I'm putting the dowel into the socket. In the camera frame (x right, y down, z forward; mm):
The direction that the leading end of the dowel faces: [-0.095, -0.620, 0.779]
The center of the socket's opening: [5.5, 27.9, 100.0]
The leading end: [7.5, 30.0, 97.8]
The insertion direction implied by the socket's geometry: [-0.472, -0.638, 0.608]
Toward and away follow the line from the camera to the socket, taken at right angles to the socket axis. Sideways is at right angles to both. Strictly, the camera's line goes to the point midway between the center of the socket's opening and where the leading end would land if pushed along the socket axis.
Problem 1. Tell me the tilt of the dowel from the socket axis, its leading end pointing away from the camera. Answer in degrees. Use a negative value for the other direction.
15
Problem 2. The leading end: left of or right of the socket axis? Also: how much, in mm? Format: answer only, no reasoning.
0.3 mm right
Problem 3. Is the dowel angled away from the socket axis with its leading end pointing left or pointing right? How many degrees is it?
19° right
